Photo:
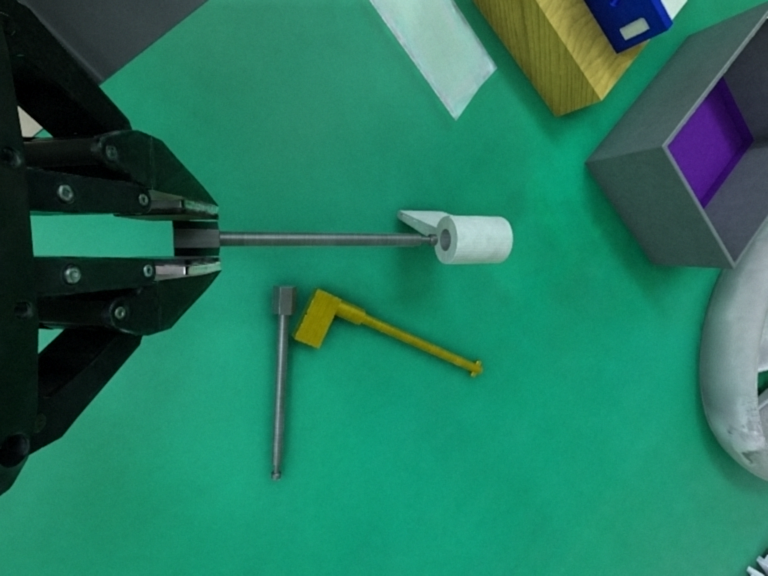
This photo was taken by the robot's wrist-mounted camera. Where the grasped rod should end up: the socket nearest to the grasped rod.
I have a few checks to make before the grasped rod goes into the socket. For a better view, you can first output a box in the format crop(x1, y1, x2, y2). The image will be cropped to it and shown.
crop(380, 190, 490, 300)
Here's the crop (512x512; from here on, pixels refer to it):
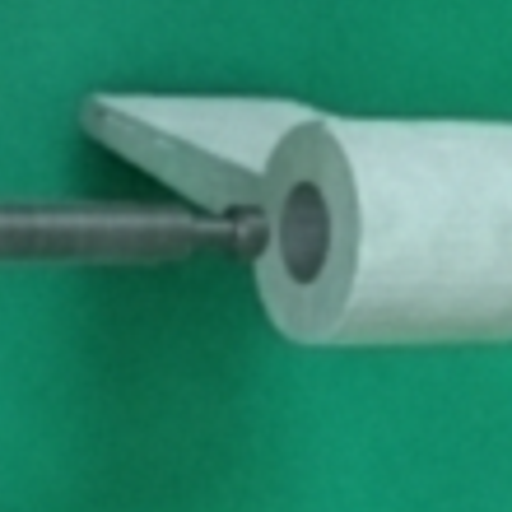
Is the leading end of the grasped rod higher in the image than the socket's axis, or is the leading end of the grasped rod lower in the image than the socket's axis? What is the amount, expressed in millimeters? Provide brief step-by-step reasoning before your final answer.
Leading end at [259, 232], socket at [304, 232]
Gap along the axis ≈ 6.3 mm
Pushed straight in, it lands at [311, 232]
Its miss has a component of 0.1 px toward the top of the picture
Scale that way ≈ 9.28 px/mm
Offset = 0.1 / 9.28 = 0.0 mm
Final answer: 0.0 mm
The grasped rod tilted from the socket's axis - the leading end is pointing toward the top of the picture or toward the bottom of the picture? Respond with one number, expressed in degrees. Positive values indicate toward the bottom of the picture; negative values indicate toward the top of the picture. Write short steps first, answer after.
Leading end at [259, 232]
20 mm back along its center line: [95, 232]
If it were straight, that would be at [87, 232]
The difference has a component of 0.8 px toward the top of the picture
At about 9.78 px/mm, that's 0.8 / 9.78 = 0.1 mm
Its rear end leans asin(0.1 / 20) = 0° that way
Final answer: 0
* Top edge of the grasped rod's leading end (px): [260, 204]
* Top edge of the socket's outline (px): [304, 180]
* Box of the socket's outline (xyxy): [279, 180, 330, 284]
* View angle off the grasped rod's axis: 56°
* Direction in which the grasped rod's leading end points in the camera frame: [0.89, -0.05, 0.45]
